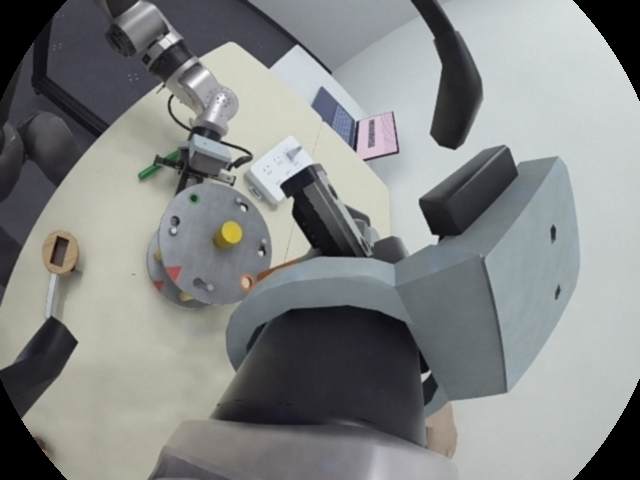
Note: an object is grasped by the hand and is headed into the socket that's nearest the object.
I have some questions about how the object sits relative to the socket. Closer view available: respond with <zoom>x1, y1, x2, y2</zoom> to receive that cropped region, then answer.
<zoom>190, 230, 290, 330</zoom>
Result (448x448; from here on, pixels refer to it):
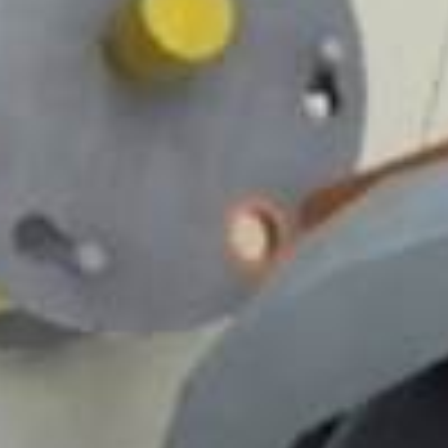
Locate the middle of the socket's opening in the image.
(255, 234)
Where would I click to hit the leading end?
(313, 218)
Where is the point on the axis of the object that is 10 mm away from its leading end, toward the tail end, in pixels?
(336, 210)
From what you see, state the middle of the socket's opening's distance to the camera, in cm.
26.3 cm
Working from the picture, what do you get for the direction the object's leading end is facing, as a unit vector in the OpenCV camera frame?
[-0.71, 0.30, 0.64]
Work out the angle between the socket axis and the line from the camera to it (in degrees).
30°
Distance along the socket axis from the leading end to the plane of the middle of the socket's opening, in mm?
19.6 mm
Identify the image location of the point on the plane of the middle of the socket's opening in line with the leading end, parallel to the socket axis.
(270, 230)
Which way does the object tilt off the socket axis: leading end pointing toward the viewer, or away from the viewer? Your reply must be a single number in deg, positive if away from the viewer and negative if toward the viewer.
0
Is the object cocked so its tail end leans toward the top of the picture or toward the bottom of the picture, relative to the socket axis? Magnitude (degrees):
up, 1°
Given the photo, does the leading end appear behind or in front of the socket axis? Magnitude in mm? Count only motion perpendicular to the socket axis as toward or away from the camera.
behind, 4.4 mm
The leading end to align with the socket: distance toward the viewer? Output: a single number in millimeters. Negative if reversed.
4.4
